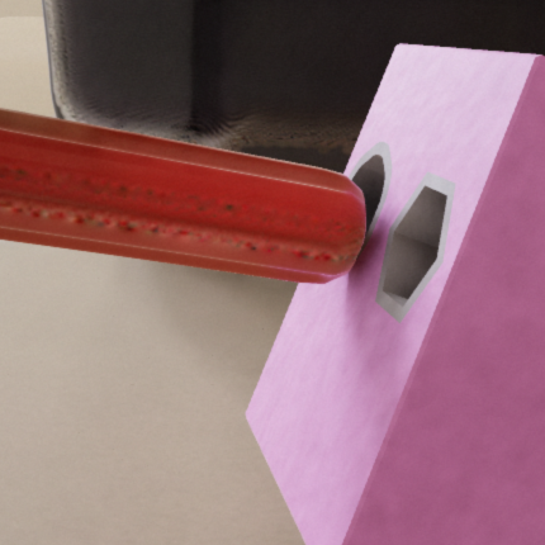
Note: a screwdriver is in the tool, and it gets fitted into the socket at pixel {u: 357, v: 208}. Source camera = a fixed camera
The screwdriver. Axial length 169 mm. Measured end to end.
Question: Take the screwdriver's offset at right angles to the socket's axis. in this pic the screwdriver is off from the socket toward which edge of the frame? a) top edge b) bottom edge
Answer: b
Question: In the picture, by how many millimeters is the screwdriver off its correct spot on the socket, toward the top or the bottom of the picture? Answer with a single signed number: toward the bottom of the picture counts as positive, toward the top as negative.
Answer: +3.7 mm
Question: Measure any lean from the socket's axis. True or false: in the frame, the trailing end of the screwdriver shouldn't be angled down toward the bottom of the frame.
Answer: True
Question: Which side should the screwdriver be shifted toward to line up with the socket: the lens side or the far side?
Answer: the far side
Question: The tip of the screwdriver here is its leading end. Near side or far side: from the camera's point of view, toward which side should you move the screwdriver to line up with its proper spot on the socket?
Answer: Far side
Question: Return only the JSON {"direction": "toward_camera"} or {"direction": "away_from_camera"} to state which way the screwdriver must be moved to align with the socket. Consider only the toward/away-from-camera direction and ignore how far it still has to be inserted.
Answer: {"direction": "away_from_camera"}
